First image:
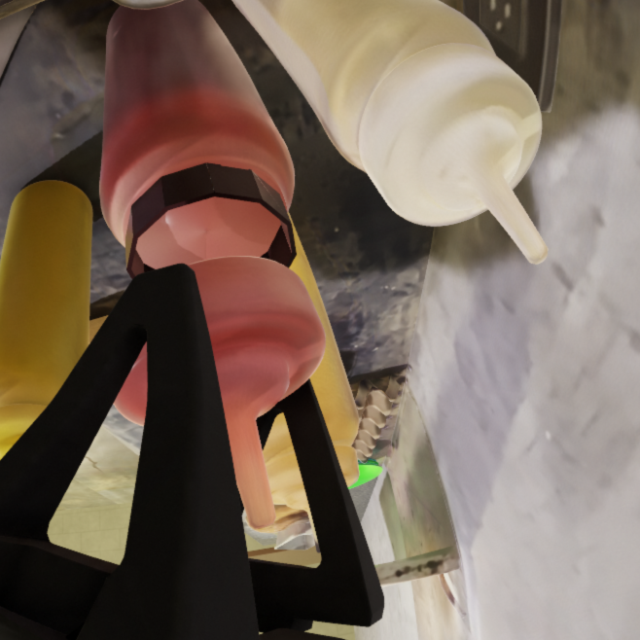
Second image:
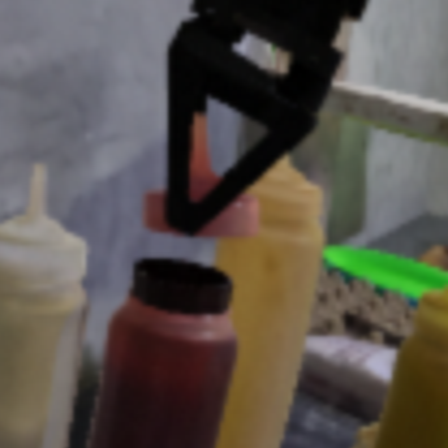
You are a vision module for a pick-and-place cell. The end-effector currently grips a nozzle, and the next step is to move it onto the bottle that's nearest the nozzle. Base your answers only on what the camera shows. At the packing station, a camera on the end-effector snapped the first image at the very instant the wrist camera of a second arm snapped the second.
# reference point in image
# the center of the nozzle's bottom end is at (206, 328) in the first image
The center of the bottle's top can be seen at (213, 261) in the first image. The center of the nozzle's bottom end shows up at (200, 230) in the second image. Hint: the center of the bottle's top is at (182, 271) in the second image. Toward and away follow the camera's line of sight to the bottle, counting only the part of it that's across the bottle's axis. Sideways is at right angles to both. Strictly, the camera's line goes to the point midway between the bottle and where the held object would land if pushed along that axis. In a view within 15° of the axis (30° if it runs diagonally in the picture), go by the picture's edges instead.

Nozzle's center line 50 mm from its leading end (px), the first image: (257, 510)
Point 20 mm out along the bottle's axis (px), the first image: (224, 316)
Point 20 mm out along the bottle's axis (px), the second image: (188, 230)
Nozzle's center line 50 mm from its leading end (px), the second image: (201, 122)
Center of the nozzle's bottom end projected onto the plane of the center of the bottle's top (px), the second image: (194, 274)
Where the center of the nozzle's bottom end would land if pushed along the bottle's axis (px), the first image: (196, 269)
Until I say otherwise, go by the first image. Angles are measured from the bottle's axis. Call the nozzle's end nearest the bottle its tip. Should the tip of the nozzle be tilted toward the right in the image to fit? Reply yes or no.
yes
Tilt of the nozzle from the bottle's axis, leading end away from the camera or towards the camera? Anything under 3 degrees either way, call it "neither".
neither
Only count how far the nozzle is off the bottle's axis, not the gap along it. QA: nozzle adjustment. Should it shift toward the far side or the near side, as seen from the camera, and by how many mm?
Near side, 2.3 mm
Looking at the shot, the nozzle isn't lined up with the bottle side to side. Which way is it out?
Left
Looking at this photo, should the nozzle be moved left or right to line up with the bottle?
It should be moved right.
